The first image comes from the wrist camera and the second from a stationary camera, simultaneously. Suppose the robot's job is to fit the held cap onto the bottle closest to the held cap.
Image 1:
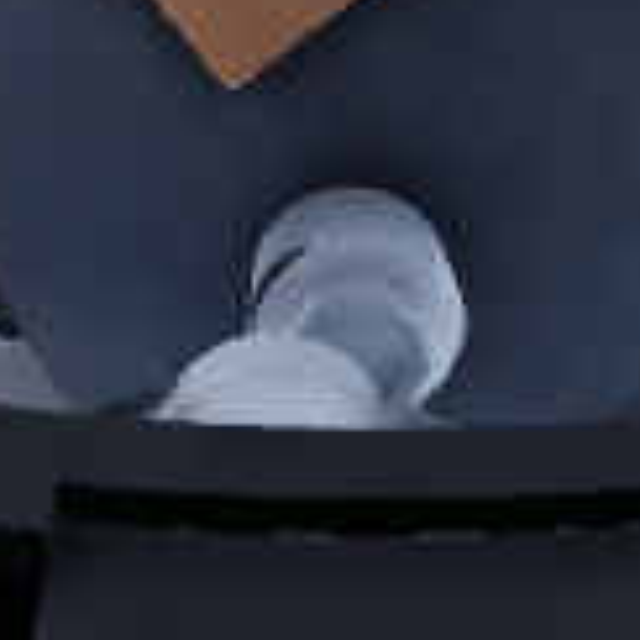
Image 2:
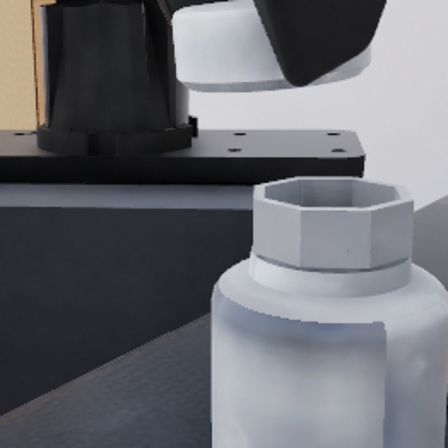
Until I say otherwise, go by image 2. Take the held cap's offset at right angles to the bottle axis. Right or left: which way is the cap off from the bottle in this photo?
It's off to the left.

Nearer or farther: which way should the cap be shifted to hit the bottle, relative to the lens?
Nearer

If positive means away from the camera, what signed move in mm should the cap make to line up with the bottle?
-8.9 mm

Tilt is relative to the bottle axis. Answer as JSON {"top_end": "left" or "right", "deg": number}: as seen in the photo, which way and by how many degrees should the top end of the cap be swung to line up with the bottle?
{"top_end": "right", "deg": 4}

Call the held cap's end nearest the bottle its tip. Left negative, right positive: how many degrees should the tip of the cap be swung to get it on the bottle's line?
-4°

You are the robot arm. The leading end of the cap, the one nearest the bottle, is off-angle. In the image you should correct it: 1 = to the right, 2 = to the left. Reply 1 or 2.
2
